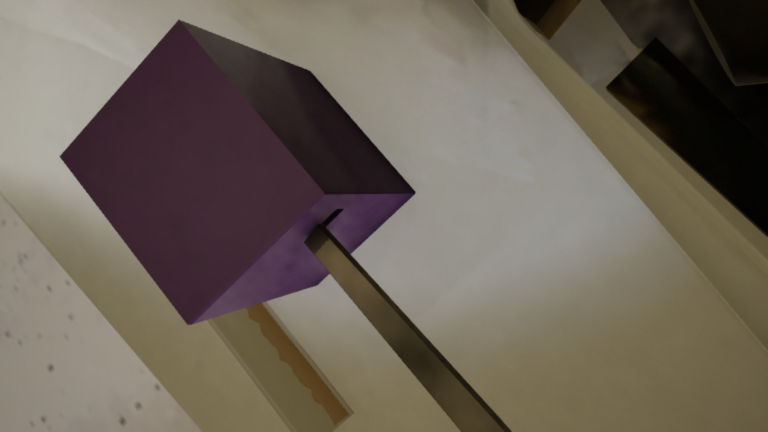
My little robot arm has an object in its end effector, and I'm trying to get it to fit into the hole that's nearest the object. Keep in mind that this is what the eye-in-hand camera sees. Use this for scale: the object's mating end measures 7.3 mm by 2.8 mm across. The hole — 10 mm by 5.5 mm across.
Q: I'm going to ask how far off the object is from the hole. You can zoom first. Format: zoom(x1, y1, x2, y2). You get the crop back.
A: zoom(240, 170, 380, 310)
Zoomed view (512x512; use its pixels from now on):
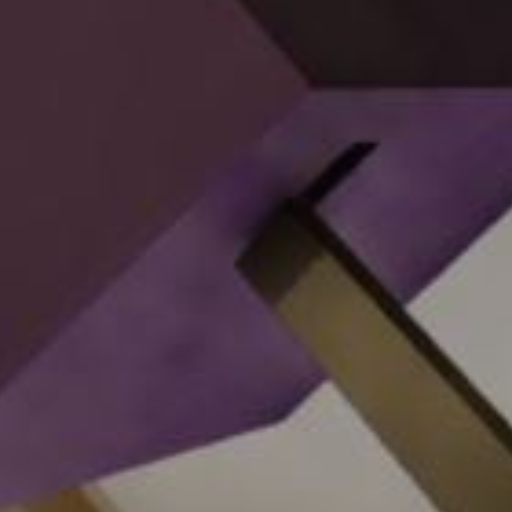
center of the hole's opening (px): [316, 191]
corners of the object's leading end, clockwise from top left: [282, 197], [306, 197], [254, 263], [230, 264]
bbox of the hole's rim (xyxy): [249, 141, 383, 242]
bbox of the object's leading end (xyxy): [230, 197, 306, 264]
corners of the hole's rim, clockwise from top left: [249, 242], [353, 143], [383, 141], [282, 238]
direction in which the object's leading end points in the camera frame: [-0.64, -0.69, 0.35]
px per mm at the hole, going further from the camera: 3.3
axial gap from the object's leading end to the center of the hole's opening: 0.8 mm
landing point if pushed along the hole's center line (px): [260, 221]
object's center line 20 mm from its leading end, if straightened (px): [461, 464]

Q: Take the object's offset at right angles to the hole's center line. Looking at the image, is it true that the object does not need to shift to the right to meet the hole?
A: No

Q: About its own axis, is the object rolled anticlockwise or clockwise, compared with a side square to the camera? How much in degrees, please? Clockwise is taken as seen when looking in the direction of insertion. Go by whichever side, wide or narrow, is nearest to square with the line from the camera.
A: anticlockwise, 26.5 degrees

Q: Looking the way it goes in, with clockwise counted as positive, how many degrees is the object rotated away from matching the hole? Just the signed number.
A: -7.0

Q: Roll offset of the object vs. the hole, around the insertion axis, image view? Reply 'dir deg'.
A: ccw 7.0

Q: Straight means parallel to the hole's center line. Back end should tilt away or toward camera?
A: away

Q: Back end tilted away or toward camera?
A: toward
